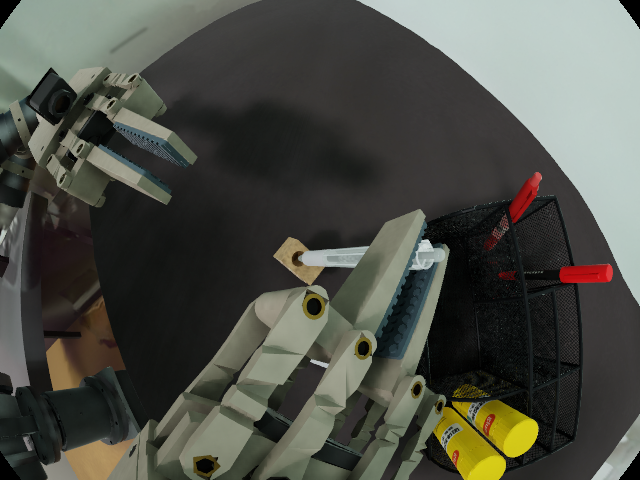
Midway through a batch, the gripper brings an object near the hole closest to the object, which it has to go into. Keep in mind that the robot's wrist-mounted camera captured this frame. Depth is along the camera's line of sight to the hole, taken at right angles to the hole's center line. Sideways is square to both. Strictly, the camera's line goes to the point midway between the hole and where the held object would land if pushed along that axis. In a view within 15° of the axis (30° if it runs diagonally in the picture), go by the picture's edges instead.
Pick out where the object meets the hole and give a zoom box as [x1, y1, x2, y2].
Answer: [260, 210, 360, 310]
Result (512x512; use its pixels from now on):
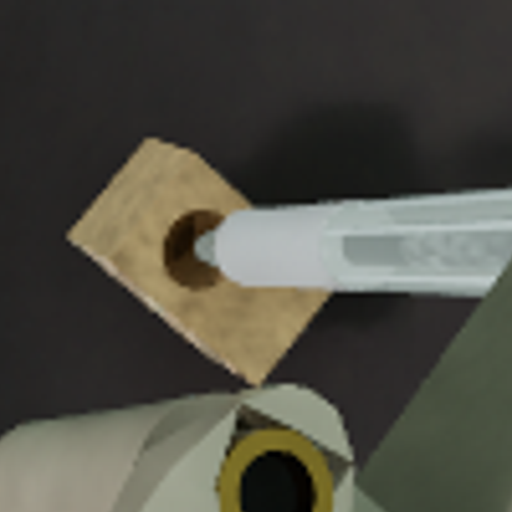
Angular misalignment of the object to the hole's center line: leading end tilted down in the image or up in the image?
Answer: down
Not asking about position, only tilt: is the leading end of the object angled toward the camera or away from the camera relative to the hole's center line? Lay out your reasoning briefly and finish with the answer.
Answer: Leading end at [206, 248]
50 mm back along its center line: [342, 246]
If it were straight, that would be at [358, 319]
The difference has a component of 41.3 px toward the camera
At about 6.46 px/mm, that's 41.3 / 6.46 = 6.4 mm
Its tail end leans asin(6.4 / 50) = 7° that way, so its leading end points away from the camera
Answer: away
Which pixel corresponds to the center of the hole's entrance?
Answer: [200, 250]
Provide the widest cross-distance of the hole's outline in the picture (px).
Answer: 83 px
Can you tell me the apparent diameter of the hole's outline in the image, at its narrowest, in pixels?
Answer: 74 px
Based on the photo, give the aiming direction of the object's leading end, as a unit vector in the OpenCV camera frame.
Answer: [-0.42, 0.07, 0.90]
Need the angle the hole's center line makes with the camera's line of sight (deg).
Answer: 26 degrees
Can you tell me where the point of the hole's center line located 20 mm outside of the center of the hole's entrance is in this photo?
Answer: [252, 274]
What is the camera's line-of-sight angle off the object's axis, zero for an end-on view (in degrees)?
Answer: 21 degrees
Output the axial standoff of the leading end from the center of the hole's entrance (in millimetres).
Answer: 2.2 mm
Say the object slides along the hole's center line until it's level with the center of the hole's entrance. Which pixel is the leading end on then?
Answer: [201, 245]
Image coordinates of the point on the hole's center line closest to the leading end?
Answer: [205, 252]
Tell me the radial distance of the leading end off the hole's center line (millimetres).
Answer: 0.8 mm
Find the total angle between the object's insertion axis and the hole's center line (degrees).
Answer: 12 degrees
